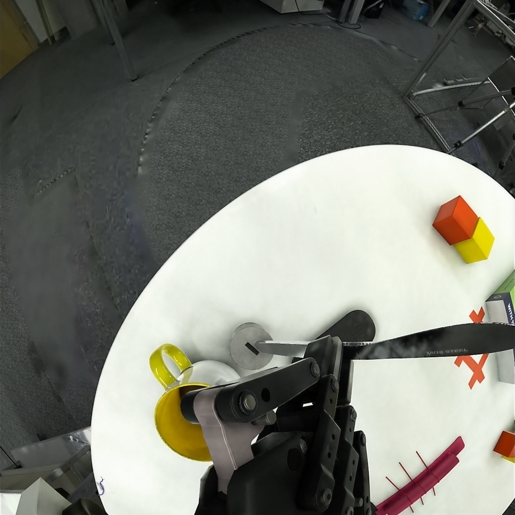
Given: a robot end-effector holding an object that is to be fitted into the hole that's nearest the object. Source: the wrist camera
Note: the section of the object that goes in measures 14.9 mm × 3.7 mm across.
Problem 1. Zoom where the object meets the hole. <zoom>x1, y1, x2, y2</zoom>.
<zoom>200, 300, 300, 400</zoom>
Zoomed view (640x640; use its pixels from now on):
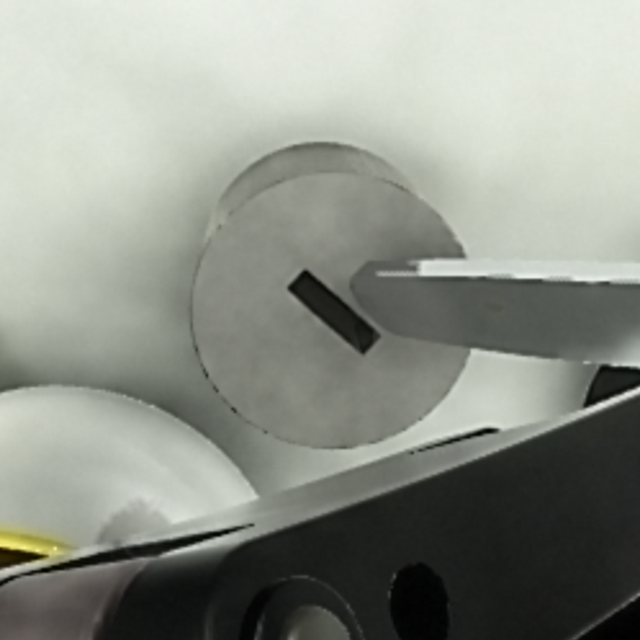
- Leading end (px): (367, 297)
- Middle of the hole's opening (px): (334, 312)
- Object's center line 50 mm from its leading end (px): (586, 312)
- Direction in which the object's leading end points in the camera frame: [-0.54, 0.24, 0.81]
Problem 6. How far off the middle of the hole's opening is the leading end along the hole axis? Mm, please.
Unclear when looking along the axis: roughly 0 to 10 mm. A side view would help.
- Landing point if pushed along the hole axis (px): (365, 293)
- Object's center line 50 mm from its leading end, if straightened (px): (393, 367)
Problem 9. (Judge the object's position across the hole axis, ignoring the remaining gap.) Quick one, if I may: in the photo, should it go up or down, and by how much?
Down, 2.9 mm
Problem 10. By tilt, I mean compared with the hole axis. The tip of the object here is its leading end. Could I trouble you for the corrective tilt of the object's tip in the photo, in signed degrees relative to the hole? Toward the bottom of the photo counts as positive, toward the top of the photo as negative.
-6°
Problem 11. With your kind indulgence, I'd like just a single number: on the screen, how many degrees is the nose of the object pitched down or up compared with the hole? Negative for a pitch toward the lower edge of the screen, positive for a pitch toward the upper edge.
-6°
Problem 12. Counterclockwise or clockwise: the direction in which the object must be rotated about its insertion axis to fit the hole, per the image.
counterclockwise
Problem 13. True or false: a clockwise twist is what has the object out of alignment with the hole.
True
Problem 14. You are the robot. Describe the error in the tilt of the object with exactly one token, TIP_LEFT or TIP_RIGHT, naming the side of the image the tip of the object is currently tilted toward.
TIP_LEFT
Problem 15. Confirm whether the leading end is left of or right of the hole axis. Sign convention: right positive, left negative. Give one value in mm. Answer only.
4.7
